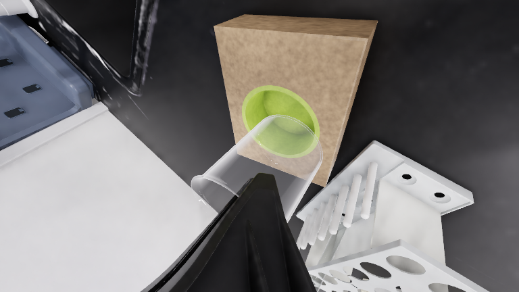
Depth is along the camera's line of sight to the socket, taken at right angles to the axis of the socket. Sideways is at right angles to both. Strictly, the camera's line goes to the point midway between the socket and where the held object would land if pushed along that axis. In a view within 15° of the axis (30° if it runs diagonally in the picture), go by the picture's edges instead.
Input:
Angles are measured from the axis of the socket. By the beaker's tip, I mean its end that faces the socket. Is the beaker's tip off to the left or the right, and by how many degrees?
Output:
The right, 4°
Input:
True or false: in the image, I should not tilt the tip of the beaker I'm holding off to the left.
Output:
False
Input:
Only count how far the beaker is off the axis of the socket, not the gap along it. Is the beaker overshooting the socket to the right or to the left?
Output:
right
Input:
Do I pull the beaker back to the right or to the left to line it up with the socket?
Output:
left
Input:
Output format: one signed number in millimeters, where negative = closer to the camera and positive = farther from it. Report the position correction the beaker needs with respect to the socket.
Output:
-9.4
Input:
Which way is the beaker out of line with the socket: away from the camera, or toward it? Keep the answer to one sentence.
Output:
It is out of line away from the camera.
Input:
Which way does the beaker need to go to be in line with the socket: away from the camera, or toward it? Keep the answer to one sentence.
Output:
It needs to go toward the camera.
